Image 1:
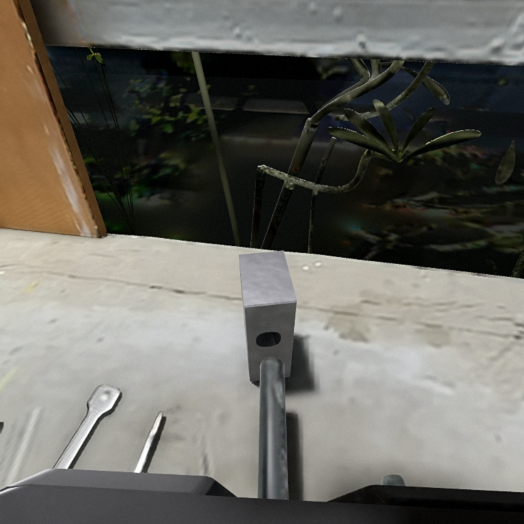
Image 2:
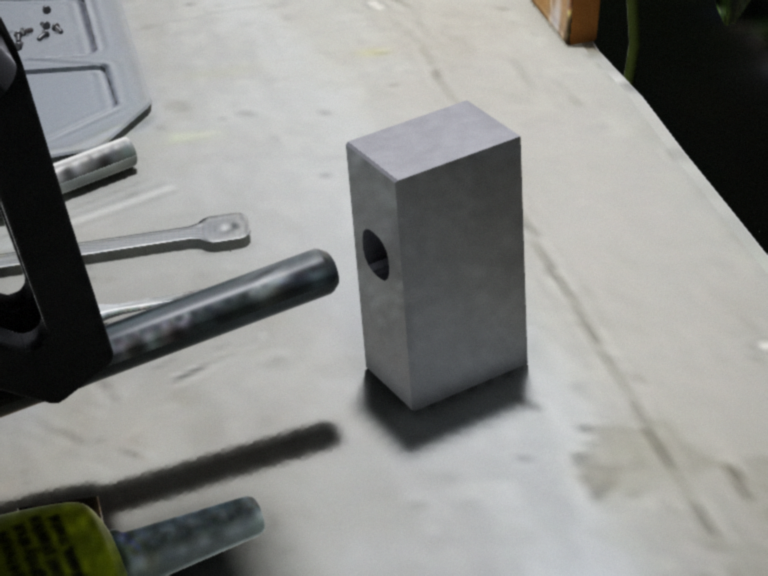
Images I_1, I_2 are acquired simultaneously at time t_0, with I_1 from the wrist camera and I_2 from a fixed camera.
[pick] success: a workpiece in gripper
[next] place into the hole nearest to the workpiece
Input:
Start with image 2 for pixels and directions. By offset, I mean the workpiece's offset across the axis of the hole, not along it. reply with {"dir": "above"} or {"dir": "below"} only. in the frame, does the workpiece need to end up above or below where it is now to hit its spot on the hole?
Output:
{"dir": "below"}

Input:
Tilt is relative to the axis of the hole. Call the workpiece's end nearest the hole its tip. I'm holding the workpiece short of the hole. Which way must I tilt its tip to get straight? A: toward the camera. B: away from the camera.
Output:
B

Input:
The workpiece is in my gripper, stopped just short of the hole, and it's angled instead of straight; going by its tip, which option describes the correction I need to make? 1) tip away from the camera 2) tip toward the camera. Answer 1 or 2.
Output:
1

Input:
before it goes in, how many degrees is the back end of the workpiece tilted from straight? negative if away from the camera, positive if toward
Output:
-10°
